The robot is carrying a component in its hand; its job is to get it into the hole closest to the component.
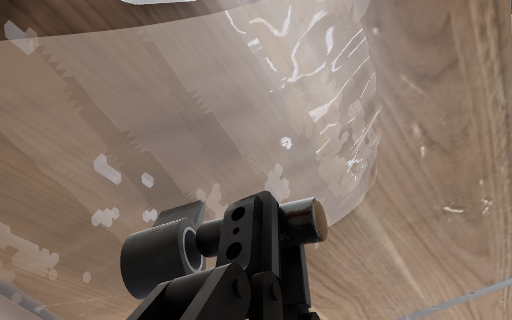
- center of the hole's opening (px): [193, 249]
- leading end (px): [206, 239]
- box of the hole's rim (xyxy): [184, 229, 201, 269]
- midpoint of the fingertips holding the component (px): [267, 229]
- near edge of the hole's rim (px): [185, 251]
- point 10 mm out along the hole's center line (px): [211, 244]
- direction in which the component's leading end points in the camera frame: [-0.84, 0.28, 0.46]
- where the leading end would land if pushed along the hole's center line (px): [191, 244]
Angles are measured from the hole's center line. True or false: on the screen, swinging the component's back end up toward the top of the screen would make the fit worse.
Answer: False
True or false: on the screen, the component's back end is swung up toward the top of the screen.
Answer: False
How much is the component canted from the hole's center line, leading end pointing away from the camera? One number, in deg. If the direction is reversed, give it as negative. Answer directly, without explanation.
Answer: +22
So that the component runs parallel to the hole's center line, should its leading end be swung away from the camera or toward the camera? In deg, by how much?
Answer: toward, 22°
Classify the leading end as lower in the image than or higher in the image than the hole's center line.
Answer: higher
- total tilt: 23°
